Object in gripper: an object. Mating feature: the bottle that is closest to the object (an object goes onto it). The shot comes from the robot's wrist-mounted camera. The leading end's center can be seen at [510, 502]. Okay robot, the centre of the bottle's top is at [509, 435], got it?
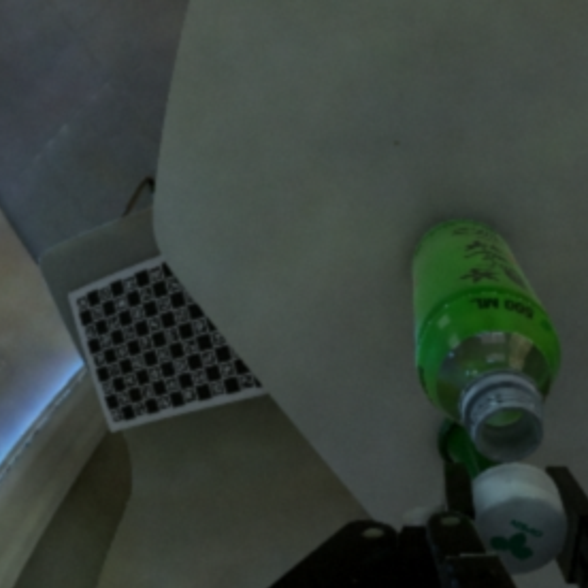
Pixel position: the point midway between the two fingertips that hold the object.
[503, 492]
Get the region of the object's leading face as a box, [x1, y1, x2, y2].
[461, 460, 557, 540]
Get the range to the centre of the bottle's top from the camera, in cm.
19.3 cm
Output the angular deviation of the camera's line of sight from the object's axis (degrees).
37
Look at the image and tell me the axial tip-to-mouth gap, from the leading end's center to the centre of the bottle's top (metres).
0.0357
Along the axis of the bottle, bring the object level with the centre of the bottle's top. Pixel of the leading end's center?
[495, 434]
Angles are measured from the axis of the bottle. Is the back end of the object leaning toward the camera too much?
Yes
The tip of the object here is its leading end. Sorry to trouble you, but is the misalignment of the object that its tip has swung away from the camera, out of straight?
Yes
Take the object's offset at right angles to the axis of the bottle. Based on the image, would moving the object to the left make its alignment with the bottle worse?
Yes
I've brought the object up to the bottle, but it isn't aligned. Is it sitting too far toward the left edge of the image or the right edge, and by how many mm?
The left edge, 4.5 mm
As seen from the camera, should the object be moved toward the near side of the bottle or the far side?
far
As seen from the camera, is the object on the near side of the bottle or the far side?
near
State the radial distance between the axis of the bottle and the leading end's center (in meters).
0.0049
